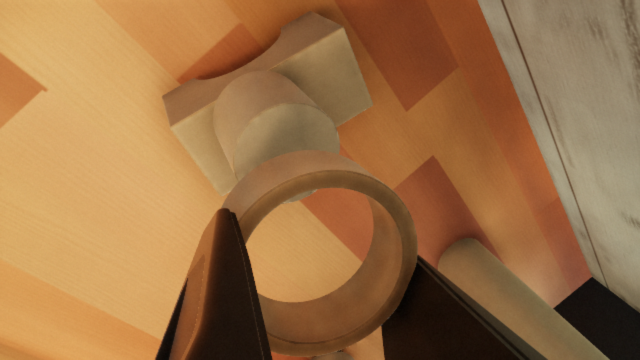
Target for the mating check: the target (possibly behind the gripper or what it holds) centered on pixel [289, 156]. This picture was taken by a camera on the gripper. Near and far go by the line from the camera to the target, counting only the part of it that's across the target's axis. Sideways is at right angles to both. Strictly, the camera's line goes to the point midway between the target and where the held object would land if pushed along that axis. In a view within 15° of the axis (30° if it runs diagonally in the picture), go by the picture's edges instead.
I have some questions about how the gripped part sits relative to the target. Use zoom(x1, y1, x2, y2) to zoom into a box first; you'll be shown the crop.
zoom(170, 60, 470, 360)
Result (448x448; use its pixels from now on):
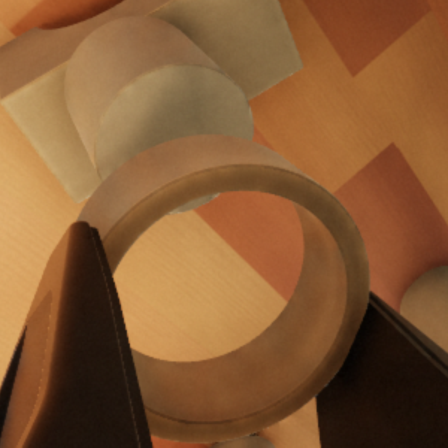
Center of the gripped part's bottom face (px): x=201, y=264
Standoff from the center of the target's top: 22.3 mm
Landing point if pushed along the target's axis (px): x=158, y=191
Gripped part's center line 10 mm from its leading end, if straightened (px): x=225, y=305

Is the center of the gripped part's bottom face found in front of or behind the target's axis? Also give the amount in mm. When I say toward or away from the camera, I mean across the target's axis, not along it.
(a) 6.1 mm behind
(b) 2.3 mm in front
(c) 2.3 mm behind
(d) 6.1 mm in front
a

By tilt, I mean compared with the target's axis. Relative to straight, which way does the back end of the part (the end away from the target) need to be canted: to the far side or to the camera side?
Far side

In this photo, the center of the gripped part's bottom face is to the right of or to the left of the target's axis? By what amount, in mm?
7.2 mm left

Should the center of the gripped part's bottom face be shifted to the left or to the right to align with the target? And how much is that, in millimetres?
7.2 mm right
